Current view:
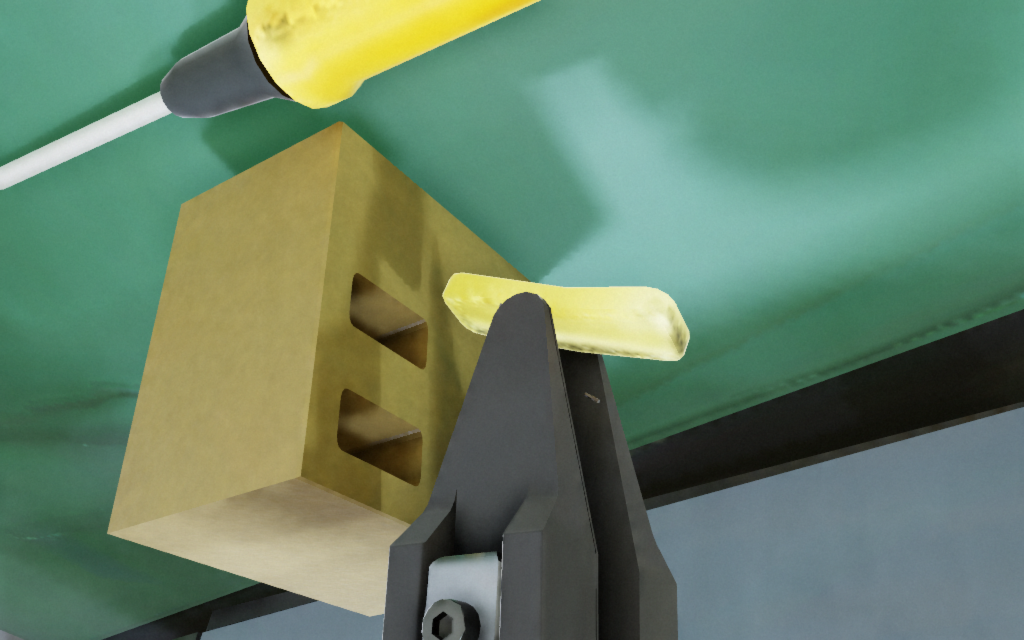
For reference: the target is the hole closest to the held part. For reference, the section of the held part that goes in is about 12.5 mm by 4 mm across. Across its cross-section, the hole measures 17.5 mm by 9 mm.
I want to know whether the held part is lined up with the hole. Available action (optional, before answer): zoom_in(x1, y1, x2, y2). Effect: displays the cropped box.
zoom_in(300, 0, 780, 480)
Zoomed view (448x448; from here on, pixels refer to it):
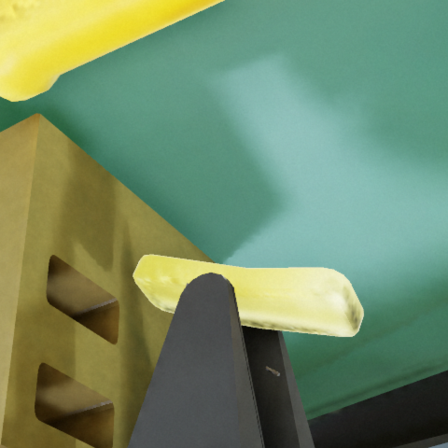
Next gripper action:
Swing the held part's rear end 22 degrees up in the image and 9 degrees away from the camera, pivoting on its leading end. Roll it 6 degrees counterclockwise, as seen from its rear end. Shift the held part 2.3 mm towards the camera. Then guide it straight in.
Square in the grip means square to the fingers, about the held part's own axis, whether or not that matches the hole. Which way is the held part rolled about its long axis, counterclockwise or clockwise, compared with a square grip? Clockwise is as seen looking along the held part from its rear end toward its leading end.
Clockwise
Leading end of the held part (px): x=145, y=282
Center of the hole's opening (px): x=84, y=300
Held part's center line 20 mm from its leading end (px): x=257, y=296
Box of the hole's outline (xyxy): [45, 251, 119, 347]
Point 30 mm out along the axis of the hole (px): x=246, y=239
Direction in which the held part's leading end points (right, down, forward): [-0.83, -0.11, 0.54]
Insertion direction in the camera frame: [-0.83, 0.29, 0.47]
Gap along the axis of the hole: 10.4 mm
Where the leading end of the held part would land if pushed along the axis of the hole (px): x=94, y=302
